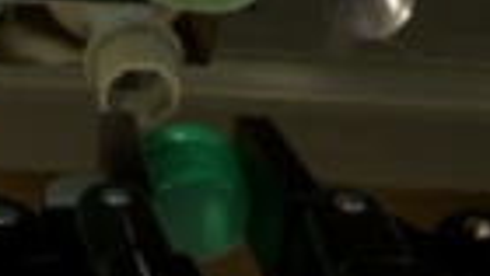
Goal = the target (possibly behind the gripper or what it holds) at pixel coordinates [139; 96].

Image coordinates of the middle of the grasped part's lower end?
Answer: (179, 167)
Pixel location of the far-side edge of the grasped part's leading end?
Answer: (186, 207)
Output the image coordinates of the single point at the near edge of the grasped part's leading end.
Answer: (171, 123)
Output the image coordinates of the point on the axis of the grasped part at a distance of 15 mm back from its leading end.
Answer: (189, 217)
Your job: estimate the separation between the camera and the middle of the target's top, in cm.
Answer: 18.6 cm
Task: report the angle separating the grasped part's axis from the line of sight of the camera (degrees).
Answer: 43°
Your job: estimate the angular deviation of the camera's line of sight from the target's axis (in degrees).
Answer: 37°
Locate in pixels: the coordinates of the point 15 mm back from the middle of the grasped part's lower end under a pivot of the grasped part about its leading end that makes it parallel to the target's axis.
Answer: (190, 216)
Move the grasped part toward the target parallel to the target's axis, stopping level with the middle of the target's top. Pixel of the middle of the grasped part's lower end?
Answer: (166, 107)
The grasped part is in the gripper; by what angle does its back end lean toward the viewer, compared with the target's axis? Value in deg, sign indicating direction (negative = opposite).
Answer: -1
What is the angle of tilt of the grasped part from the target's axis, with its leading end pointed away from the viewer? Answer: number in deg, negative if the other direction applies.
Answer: -1
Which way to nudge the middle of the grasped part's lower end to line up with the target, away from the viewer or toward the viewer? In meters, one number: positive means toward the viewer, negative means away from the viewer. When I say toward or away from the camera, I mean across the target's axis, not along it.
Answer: 0.005
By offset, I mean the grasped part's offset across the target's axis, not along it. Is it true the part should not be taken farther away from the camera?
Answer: Yes
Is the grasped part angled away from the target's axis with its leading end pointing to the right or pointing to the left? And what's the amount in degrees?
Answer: Right, 1°
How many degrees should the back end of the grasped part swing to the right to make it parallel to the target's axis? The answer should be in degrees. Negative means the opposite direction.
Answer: 1
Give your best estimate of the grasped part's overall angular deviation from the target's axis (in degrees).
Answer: 1°
